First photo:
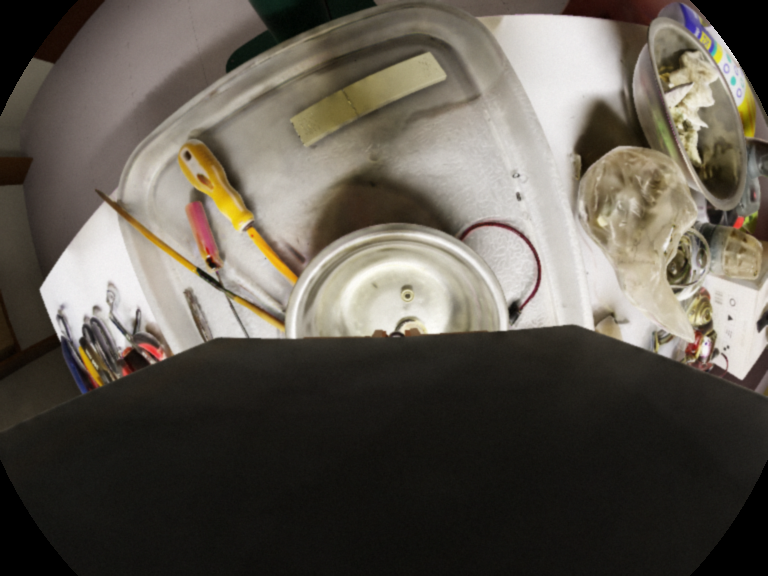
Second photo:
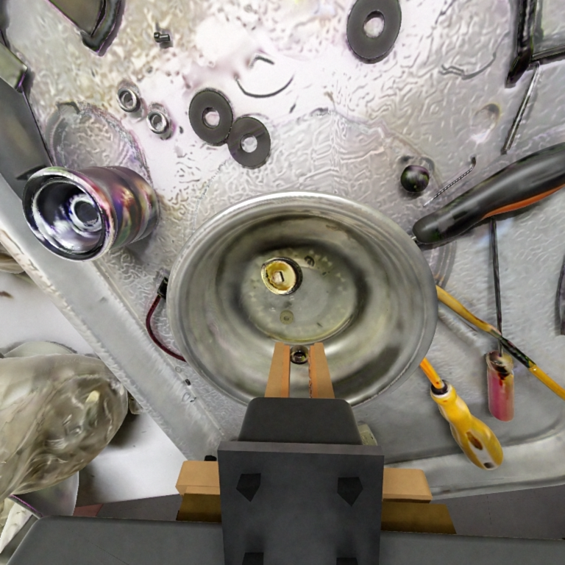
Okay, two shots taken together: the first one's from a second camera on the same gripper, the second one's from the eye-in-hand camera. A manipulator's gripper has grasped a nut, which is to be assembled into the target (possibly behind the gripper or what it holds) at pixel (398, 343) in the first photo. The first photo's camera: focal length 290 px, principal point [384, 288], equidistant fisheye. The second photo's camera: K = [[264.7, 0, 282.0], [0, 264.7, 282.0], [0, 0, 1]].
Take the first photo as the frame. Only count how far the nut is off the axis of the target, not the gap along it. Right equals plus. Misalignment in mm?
-1 mm
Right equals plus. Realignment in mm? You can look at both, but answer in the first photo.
1 mm
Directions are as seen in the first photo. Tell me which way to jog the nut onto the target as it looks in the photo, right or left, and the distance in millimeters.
Right, 1 millimeter
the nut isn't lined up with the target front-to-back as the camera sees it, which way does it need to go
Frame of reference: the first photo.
back, away from the camera
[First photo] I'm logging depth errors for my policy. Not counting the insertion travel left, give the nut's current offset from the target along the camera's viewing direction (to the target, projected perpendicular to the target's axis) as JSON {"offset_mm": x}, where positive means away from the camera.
{"offset_mm": -7}
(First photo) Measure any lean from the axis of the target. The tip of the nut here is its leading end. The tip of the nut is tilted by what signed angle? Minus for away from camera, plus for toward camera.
-8.5°
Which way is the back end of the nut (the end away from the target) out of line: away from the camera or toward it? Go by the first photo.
Toward it
